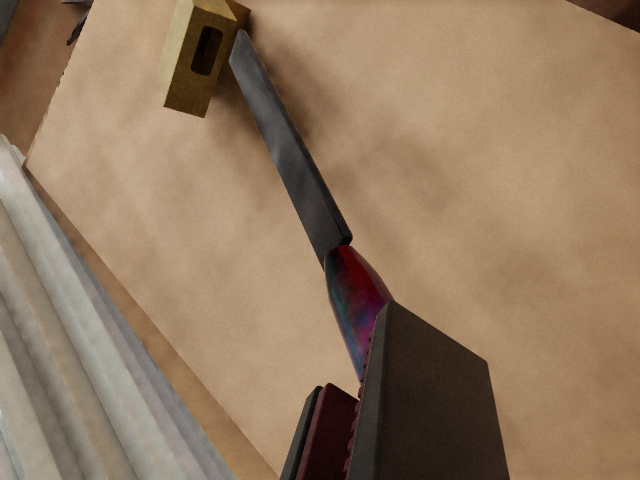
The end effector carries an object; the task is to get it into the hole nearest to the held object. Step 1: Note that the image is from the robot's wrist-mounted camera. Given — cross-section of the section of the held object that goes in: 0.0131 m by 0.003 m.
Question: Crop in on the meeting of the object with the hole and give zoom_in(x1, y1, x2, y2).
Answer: zoom_in(130, 0, 310, 180)
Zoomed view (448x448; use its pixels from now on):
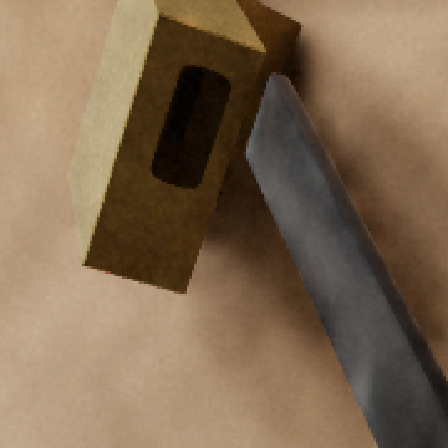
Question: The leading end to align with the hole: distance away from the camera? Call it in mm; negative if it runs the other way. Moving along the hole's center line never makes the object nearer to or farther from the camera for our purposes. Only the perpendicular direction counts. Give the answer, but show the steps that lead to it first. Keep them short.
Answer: Leading end at [265, 114], hole at [190, 128]
Gap along the axis ≈ 16.1 mm
Pushed straight in, it lands at [248, 83]
Its miss has a component of 17.4 px closer to the camera
Scale that way ≈ 6.99 px/mm
Offset = 17.4 / 6.99 = 2.5 mm
So: 2.5
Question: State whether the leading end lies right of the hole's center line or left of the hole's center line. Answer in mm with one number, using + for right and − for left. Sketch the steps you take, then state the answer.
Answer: Leading end at [265, 114], hole at [190, 128]
Gap along the axis ≈ 16.1 mm
Pushed straight in, it lands at [248, 83]
Its miss has a component of 71.4 px right
Scale that way ≈ 6.88 px/mm
Offset = 71.4 / 6.88 = 10.4 mm
So: 10.4
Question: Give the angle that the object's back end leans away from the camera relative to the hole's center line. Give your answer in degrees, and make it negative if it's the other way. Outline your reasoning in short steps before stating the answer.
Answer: Leading end at [265, 114]
50 mm back along its center line: [368, 325]
If it were straight, that would be at [333, 243]
The difference has a component of 94.1 px farther from the camera
At about 8.23 px/mm, that's 94.1 / 8.23 = 11.4 mm
Its back end leans asin(11.4 / 50) = 13° that way, so its leading end points closer to the camera
So: 13
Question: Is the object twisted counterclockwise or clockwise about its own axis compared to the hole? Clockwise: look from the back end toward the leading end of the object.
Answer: Counterclockwise
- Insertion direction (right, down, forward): [-0.26, -0.53, 0.81]
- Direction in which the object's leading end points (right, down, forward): [-0.33, -0.69, 0.65]
